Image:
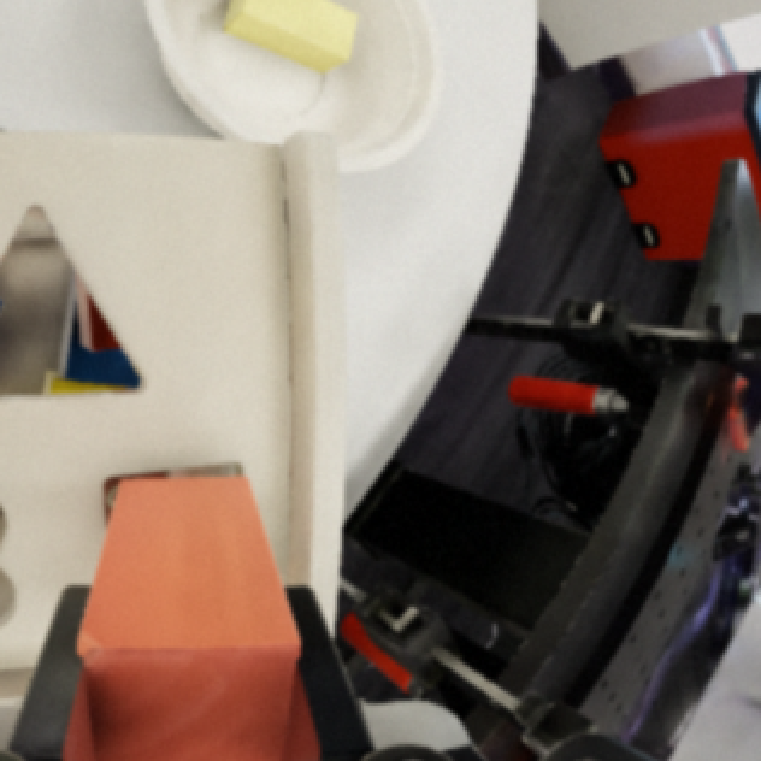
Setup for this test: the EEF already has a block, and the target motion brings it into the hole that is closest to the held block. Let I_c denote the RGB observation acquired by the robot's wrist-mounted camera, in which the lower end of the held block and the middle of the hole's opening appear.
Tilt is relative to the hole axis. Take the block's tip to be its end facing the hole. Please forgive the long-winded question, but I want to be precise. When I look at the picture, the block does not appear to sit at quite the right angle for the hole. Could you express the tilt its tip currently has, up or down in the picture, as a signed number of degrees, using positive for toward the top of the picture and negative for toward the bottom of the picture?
+5.1°

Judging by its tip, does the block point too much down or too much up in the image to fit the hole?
up

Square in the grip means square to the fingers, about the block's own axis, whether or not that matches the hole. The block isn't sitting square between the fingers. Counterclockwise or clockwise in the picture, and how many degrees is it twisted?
Counterclockwise, 2.2°

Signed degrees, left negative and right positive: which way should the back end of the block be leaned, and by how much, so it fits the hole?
+17.1°

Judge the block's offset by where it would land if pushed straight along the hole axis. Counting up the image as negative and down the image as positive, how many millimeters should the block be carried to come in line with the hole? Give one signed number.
+4.1 mm

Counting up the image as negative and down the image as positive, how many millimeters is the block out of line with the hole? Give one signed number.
-4.1 mm
